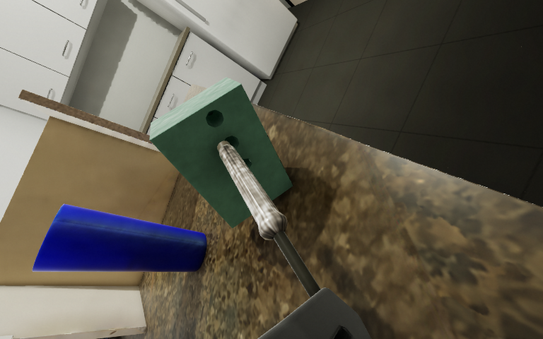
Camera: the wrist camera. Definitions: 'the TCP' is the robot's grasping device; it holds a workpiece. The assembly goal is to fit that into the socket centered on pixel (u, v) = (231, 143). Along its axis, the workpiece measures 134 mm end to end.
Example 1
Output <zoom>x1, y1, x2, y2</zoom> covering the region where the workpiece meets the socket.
<zoom>170, 90, 270, 190</zoom>
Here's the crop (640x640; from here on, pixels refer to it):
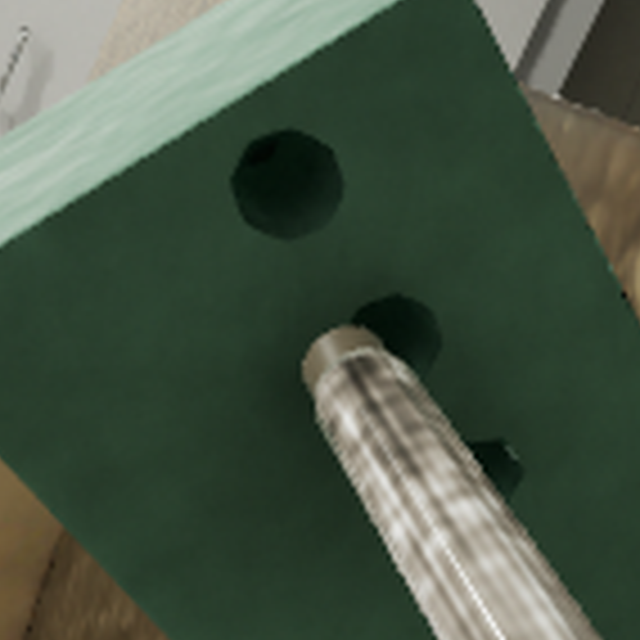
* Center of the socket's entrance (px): [392, 344]
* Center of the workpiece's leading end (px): [340, 357]
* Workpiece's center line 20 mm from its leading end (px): [412, 471]
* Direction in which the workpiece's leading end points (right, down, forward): [-0.47, -0.60, 0.65]
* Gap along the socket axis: 11.2 mm
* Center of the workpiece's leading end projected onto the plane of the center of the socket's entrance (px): [315, 319]

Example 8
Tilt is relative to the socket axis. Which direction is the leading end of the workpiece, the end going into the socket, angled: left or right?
left

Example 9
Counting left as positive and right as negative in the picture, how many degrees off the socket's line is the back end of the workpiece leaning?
-4°

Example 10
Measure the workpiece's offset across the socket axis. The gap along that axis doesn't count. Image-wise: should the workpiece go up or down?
Down

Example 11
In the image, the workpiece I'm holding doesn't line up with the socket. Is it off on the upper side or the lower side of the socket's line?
upper

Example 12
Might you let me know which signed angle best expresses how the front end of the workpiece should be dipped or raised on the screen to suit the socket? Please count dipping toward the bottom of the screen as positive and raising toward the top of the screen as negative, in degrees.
+12°
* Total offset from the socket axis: 9.1 mm
